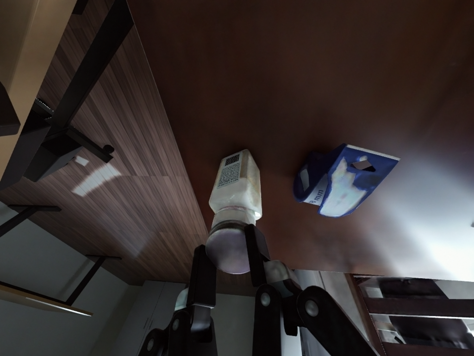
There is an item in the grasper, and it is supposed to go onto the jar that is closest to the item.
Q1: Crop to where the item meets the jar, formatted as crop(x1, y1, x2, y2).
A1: crop(180, 190, 280, 290)
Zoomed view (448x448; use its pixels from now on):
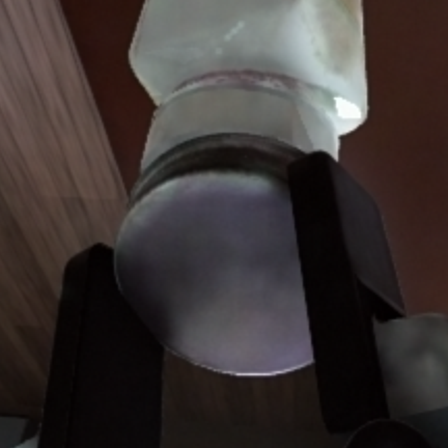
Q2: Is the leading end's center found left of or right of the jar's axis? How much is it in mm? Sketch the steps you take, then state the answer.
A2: Leading end at [243, 236], jar at [237, 188]
Gap along the axis ≈ 9.2 mm
Pushed straight on, it lands at [248, 190]
Its miss has a component of 10.8 px right
Scale that way ≈ 5.14 px/mm
Offset = 10.8 / 5.14 = 2.1 mm
Answer: right, 2.1 mm
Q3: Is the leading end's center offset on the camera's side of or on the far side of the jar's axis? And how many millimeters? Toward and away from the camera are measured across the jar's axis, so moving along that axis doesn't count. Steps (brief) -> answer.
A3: Leading end at [243, 236], jar at [237, 188]
Gap along the axis ≈ 9.2 mm
Pushed straight on, it lands at [248, 190]
Its miss has a component of 0.4 px away from the camera
Scale that way ≈ 2.78 px/mm
Offset = 0.4 / 2.78 = 0.1 mm
Answer: far side, 0.1 mm
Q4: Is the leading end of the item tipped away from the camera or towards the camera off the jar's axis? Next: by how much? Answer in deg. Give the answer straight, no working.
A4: away, 21°
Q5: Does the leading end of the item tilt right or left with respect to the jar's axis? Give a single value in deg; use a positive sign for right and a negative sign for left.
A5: 6
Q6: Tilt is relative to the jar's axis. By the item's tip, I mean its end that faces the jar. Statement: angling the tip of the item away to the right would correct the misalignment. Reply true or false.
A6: false
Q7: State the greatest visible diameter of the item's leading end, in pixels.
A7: 243 px
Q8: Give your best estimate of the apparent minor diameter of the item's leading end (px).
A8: 194 px
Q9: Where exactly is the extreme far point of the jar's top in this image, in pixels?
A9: [233, 237]
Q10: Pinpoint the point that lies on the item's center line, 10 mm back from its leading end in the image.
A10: [234, 278]
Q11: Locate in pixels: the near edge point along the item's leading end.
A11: [260, 133]
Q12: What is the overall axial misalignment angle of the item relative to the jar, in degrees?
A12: 21°
